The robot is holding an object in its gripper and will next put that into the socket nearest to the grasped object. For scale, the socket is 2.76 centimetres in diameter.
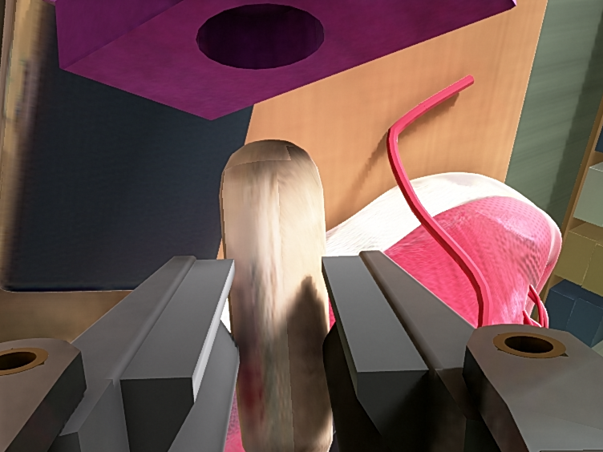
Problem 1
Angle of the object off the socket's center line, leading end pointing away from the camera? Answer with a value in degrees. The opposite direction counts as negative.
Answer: -2
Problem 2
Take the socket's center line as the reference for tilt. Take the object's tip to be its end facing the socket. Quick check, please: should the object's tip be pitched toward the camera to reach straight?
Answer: No
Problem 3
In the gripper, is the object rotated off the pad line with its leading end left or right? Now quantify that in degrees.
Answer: left, 2 deg
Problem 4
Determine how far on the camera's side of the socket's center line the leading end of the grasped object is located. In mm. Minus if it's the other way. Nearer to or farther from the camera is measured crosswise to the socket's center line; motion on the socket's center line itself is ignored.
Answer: +1
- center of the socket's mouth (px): (261, 40)
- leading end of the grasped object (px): (268, 143)
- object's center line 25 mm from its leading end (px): (275, 259)
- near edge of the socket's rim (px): (258, 3)
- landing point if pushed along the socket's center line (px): (260, 39)
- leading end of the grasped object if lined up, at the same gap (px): (268, 144)
